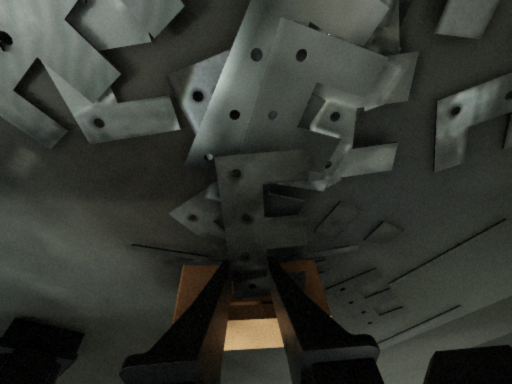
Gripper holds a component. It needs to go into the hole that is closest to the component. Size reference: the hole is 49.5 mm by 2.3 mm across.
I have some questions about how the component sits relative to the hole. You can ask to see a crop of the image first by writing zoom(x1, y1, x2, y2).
zoom(180, 140, 400, 360)
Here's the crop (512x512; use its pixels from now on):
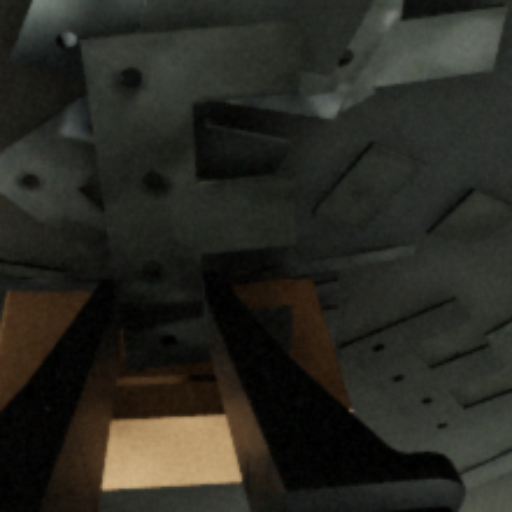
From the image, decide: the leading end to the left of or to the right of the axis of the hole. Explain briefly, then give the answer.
Leading end at (209, 359), hole at (198, 378)
Gap along the axis ≈ 6.4 mm
Pushed straight in, it lands at (208, 371)
Its miss has a component of 8.9 px to the right
Scale that way ≈ 3.34 px/mm
Offset = 8.9 / 3.34 = 2.7 mm
Final answer: Right
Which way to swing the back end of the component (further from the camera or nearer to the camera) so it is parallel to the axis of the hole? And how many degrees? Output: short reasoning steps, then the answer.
If it were straight, the component would be seen about 32° from end-on
It's seen about 41° from end-on
Its back end leans 41 - 32 = 9° further from the camera, so its leading end points nearer to the camera
Final answer: 9° nearer
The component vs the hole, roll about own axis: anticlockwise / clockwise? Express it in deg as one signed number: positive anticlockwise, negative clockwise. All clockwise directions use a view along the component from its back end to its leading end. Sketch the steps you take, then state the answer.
Across its leading end, its midline runs from (127, 368) to (290, 350)
Matched to the hole, that would run from (127, 368) to (291, 351)
So it's rolled about 1° anticlockwise
Final answer: 1
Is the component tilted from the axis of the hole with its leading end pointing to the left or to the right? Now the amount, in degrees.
7° right
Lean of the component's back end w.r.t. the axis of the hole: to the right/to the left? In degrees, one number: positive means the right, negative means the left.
-7
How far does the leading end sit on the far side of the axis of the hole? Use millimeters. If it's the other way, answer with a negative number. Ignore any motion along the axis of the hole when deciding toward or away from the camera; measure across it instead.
2.6
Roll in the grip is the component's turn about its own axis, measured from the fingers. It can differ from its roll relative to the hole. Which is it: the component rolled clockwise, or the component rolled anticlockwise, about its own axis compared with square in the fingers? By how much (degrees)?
1° anticlockwise
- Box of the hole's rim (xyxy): [115, 371, 280, 385]
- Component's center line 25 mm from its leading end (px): (206, 295)
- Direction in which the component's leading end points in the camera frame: [0.07, 0.89, 0.45]
